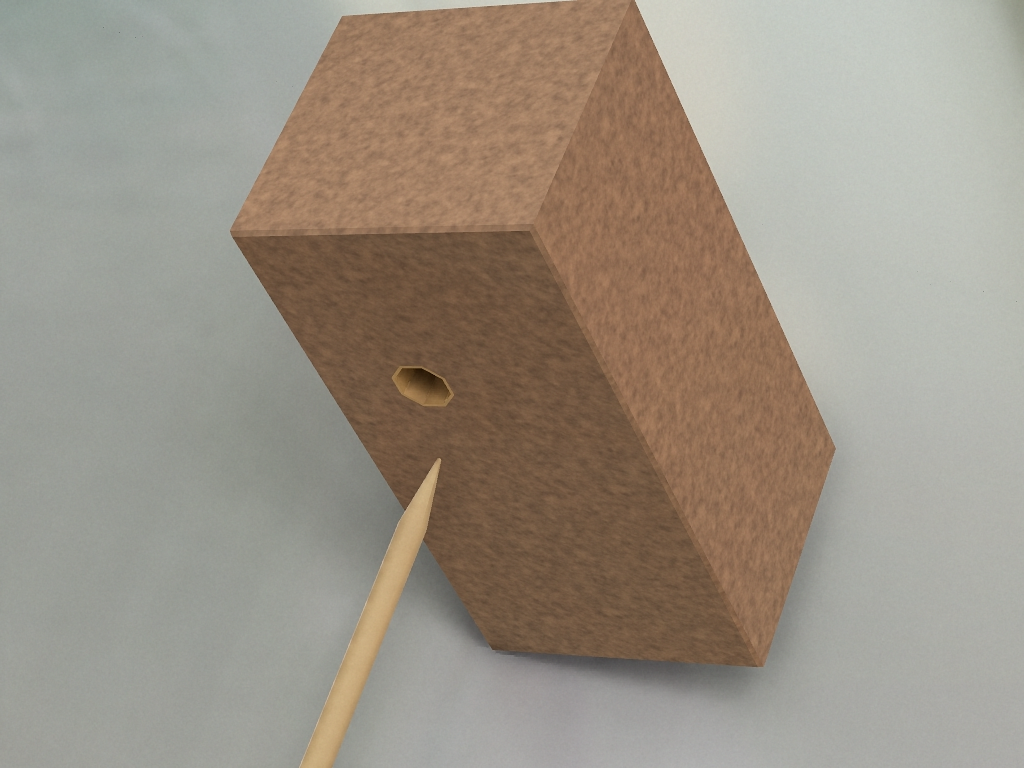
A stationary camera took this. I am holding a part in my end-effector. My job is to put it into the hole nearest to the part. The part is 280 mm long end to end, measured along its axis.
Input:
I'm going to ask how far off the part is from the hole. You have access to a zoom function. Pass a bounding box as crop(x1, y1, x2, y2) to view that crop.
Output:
crop(320, 290, 670, 640)
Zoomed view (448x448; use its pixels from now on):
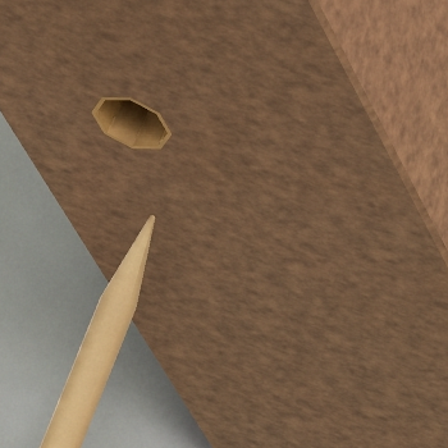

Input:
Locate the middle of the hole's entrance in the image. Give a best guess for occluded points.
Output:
x=131, y=123

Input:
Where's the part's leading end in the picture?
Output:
x=152, y=216

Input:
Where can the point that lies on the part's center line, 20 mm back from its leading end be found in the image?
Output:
x=94, y=361

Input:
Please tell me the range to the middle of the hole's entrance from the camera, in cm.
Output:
40.1 cm

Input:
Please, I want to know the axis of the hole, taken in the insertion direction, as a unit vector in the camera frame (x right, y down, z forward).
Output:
[0.32, -0.76, 0.56]

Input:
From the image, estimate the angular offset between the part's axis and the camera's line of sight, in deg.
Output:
62 deg

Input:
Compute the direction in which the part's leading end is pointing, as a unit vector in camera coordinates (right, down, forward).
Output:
[0.31, -0.80, 0.51]

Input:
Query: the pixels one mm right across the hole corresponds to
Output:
8.7

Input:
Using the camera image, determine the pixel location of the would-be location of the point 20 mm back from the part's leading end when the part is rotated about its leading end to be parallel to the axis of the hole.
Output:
x=92, y=354

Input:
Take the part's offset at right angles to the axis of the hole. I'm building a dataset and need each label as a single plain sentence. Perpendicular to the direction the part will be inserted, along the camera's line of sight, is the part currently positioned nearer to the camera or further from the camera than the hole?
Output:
It is positioned further from the camera.

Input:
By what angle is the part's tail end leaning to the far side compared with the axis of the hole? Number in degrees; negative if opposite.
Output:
4

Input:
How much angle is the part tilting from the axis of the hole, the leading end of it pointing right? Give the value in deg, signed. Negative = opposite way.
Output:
-2

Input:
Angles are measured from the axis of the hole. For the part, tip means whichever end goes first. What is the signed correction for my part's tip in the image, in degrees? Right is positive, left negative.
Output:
2°
